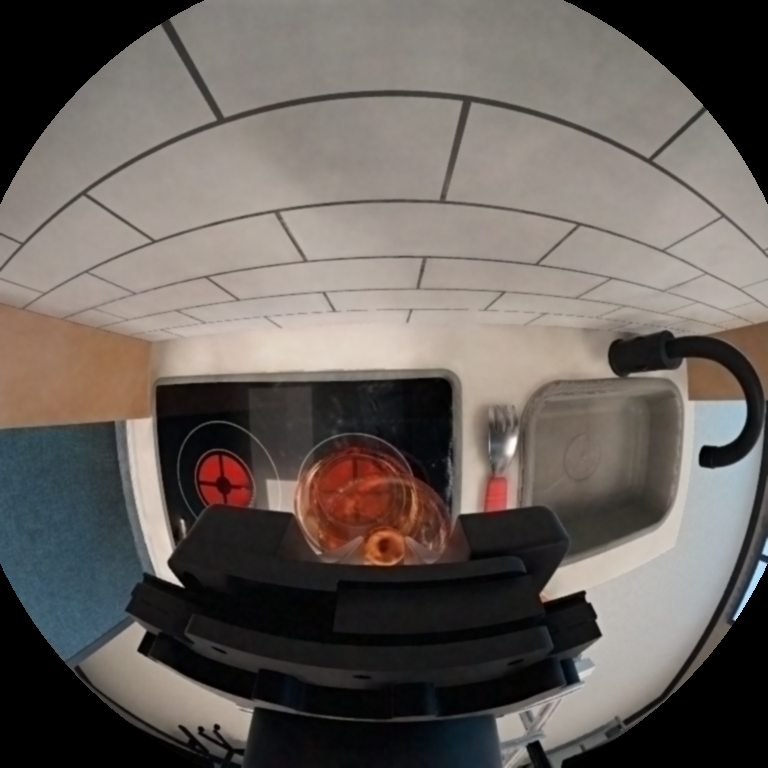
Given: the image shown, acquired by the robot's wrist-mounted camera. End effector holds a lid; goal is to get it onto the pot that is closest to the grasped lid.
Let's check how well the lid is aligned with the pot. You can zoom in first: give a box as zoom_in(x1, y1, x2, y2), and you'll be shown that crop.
zoom_in(280, 360, 550, 630)
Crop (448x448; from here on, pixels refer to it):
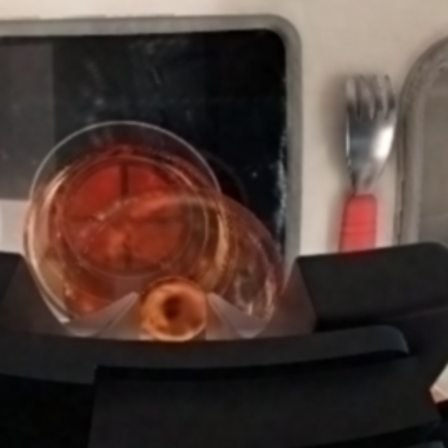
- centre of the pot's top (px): [128, 249]
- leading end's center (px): [174, 291]
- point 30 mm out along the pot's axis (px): [120, 280]
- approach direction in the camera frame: [0.00, 0.04, 1.00]
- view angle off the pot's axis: 23°
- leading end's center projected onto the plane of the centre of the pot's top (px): [174, 271]
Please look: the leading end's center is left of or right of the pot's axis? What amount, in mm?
right, 19.5 mm
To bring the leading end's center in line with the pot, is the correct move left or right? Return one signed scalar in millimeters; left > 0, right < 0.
19.5
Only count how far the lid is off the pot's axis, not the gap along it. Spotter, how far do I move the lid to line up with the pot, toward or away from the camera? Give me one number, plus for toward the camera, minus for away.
+7.5 mm
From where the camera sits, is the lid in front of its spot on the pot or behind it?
behind
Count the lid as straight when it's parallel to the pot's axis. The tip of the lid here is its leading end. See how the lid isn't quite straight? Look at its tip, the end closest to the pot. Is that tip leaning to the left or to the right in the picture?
Right
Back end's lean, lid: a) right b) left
b
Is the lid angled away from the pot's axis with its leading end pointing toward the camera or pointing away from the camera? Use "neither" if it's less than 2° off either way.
away
